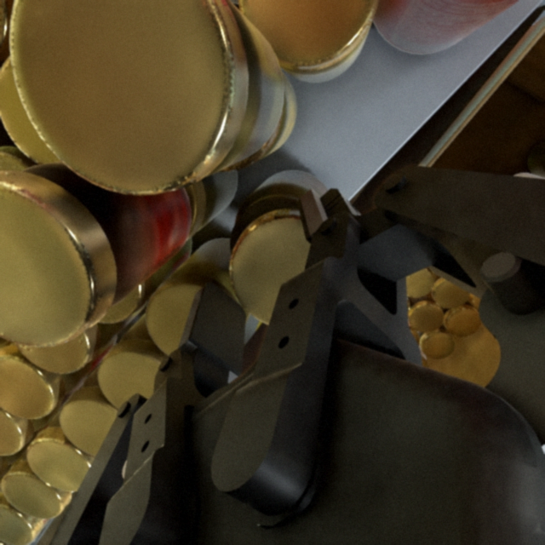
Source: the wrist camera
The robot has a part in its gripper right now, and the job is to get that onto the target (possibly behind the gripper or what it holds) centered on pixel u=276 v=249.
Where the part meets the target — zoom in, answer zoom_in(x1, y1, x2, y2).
zoom_in(170, 170, 390, 390)
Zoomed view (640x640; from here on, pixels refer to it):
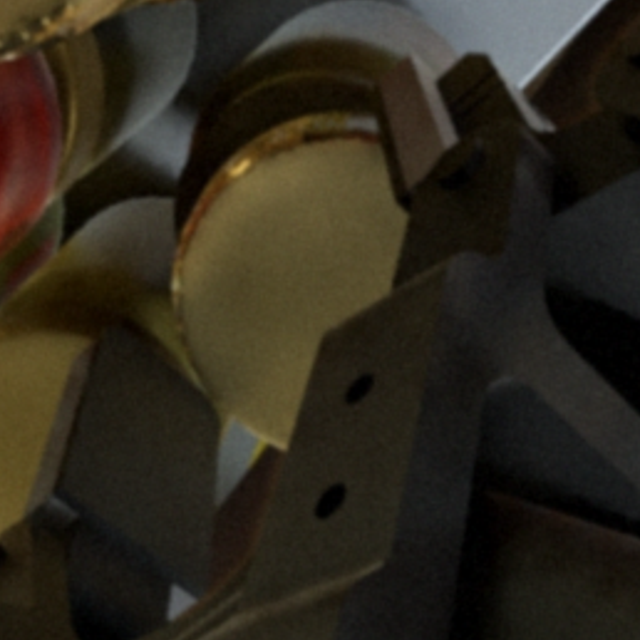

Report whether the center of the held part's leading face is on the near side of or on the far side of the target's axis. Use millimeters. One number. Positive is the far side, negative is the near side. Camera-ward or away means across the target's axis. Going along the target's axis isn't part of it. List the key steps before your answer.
Leading end at (351, 284), target at (308, 229)
Gap along the axis ≈ 9.7 mm
Pushed straight on, it lands at (359, 260)
Its miss has a component of 11.0 px to the far side
Scale that way ≈ 6.0 px/mm
Offset = 11.0 / 6.0 = 1.8 mm
=> 1.8

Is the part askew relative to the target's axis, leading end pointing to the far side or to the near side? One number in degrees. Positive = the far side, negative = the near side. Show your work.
If it were straight, the part would be seen about 23° from end-on
It's seen about 20° from end-on
Its tail end leans 23 - 20 = 3° to the near side, so its leading end points to the far side
=> 3

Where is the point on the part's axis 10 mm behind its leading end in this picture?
(344, 307)

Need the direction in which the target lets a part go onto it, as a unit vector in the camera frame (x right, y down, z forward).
[0.16, -0.39, 0.91]

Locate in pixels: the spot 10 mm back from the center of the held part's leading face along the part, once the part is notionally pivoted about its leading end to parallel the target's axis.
(343, 311)

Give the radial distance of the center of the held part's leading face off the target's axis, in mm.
9.3
